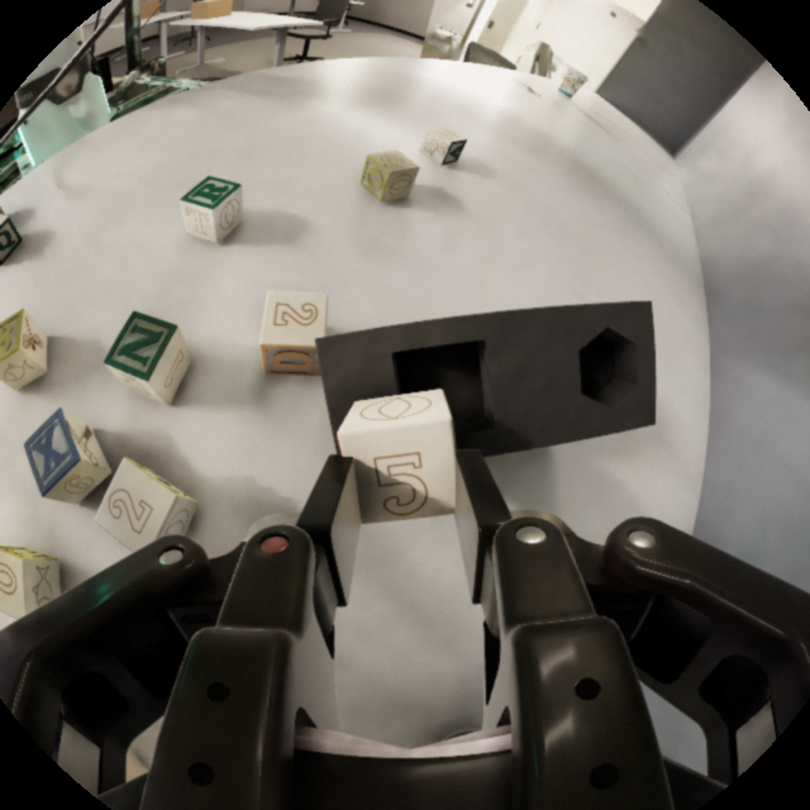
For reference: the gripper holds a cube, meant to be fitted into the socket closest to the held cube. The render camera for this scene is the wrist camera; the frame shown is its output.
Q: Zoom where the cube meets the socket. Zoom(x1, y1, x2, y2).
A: zoom(290, 290, 590, 590)
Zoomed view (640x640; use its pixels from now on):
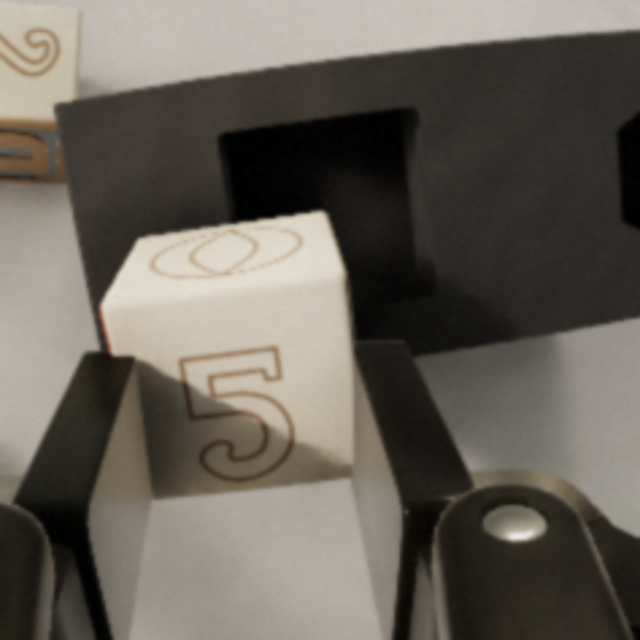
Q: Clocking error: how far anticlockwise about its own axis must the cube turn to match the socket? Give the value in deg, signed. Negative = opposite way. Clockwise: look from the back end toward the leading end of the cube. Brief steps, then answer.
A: Across its leading end, its midline runs from [154, 322] to [339, 297]
Matched to the socket, that would run from [154, 322] to [339, 297]
So it's rolled about 0°
Answer: 0
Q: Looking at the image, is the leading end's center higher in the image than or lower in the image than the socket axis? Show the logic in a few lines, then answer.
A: Leading end at [245, 310], socket at [331, 216]
Gap along the axis ≈ 3.2 mm
Pushed straight in, it lands at [246, 304]
Its miss has a component of 88.7 px toward the bottom of the picture
Scale that way ≈ 5.89 px/mm
Offset = 88.7 / 5.89 = 15.1 mm
Answer: Lower
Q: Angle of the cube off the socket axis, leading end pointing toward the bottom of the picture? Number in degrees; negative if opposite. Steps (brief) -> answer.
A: Leading end at [245, 310]
30 mm back along its center line: [239, 397]
If it were straight, that would be at [240, 381]
The difference has a component of 17.1 px toward the bottom of the picture
At about 7.29 px/mm, that's 17.1 / 7.29 = 2.3 mm
Its back end leans asin(2.3 / 30) = 4° that way, so its leading end points toward the top of the picture
Answer: -4
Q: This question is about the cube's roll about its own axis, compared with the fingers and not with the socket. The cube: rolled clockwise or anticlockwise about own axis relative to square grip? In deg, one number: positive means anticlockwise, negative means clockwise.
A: 6
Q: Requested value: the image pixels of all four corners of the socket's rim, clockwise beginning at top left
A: [216, 133], [417, 105], [437, 295], [246, 323]
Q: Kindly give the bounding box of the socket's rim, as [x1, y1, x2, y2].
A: [216, 105, 437, 323]
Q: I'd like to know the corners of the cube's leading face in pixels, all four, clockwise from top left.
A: [136, 236], [327, 208], [348, 378], [171, 400]
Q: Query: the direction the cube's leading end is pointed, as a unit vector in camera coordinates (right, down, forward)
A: [0.03, -0.29, 0.96]
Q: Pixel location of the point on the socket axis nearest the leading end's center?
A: [333, 220]
